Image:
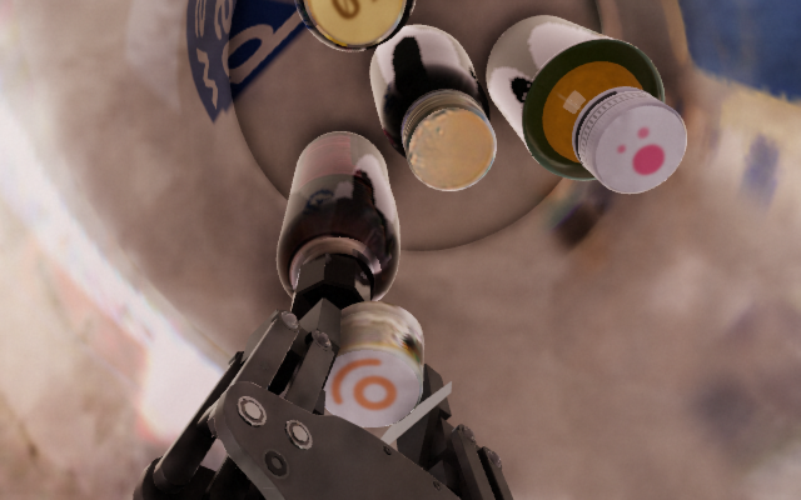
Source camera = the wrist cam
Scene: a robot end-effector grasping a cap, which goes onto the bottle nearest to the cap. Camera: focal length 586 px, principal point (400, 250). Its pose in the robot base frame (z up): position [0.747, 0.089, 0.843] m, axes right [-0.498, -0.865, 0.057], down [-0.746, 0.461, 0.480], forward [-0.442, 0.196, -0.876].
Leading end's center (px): (373, 343)
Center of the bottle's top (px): (329, 314)
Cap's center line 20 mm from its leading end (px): (369, 387)
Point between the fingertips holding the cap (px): (367, 357)
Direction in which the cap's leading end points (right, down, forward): [0.00, -0.46, 0.89]
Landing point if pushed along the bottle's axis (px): (372, 320)
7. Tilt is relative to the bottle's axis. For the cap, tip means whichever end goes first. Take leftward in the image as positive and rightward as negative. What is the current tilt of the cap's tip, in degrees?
-4°
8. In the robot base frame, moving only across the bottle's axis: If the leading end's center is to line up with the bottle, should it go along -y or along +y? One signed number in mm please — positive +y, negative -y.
10.4
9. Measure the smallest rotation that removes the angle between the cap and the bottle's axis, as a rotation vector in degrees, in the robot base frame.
[2, -3, 0]
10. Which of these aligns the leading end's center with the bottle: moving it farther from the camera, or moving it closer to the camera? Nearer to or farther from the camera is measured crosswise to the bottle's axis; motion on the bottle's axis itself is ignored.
Closer
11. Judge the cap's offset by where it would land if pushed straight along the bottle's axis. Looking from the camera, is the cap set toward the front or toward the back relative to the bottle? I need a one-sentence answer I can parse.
It is set toward the back.
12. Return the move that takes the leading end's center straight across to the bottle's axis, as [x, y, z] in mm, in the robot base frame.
[9.4, 10.4, 0.0]
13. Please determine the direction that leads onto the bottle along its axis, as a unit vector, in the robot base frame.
[0.00, 0.00, -1.00]
